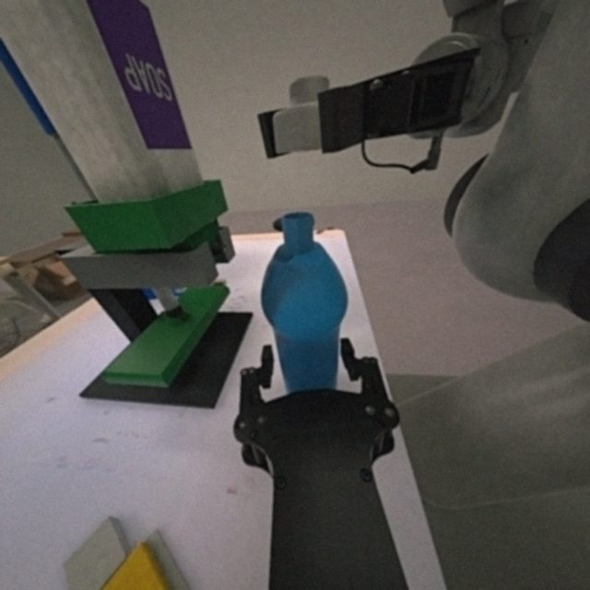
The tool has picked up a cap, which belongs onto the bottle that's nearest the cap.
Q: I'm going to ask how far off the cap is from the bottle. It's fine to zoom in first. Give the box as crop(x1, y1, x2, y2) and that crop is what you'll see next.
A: crop(210, 50, 400, 240)
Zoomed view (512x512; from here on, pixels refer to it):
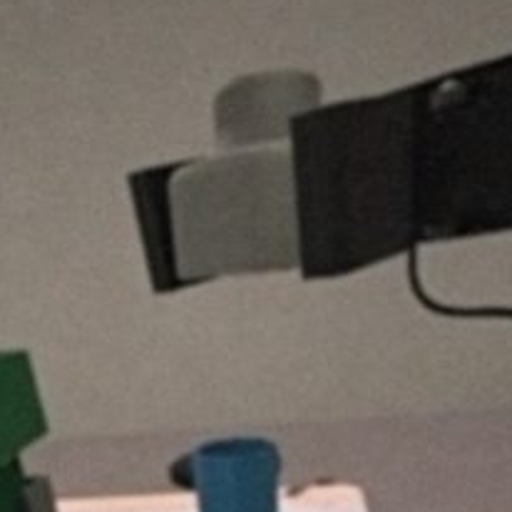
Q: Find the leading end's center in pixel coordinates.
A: (270, 271)
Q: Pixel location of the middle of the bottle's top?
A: (233, 447)
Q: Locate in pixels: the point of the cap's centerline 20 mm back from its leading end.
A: (266, 118)
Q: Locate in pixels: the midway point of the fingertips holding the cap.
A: (236, 214)
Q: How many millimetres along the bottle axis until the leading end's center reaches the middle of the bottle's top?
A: 30 mm
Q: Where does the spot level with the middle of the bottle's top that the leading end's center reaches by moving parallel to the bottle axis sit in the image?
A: (276, 441)
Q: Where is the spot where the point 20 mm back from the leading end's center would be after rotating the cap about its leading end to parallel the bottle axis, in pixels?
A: (266, 117)
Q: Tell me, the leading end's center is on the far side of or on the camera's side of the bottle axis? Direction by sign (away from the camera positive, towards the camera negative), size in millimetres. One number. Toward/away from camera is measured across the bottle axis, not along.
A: 2
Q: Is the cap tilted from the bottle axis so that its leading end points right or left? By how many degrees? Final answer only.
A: 0 degrees
